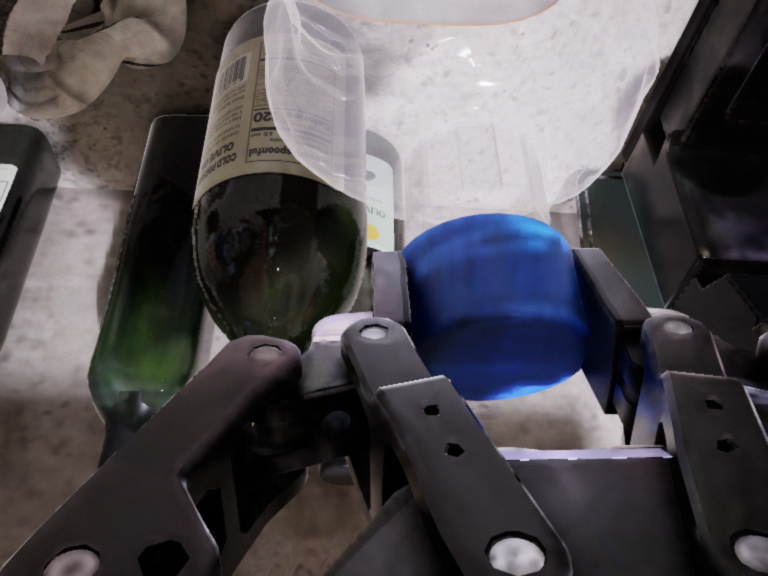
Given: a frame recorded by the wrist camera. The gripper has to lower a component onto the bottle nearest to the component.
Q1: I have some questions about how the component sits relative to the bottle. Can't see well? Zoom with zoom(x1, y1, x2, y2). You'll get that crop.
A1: zoom(320, 170, 630, 480)
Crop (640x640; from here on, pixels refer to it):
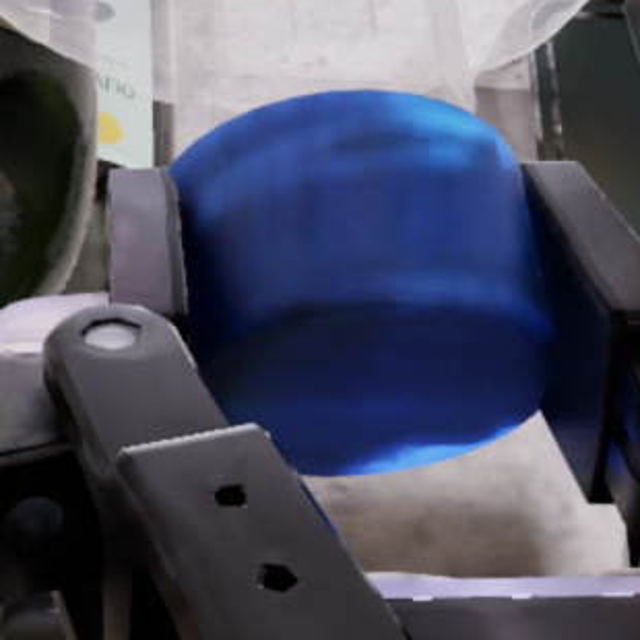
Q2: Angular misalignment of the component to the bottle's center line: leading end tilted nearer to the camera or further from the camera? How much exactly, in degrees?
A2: 3 degrees nearer
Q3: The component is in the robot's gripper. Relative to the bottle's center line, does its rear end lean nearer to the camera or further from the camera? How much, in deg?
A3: 3 degrees further
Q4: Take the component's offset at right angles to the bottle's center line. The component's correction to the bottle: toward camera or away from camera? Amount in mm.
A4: Away from camera, 2.5 mm.
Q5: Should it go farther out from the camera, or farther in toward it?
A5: Farther out from the camera, 2.5 mm.
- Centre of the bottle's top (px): (324,136)
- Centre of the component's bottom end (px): (333,197)
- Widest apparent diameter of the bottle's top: 299 px
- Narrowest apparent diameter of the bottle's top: 188 px
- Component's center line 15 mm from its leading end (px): (347,309)
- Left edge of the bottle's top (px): (176,155)
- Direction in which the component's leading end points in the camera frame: [-0.03, -0.84, 0.54]
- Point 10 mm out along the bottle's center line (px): (332,202)
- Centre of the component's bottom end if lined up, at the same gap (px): (333,209)
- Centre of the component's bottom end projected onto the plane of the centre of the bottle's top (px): (324,123)
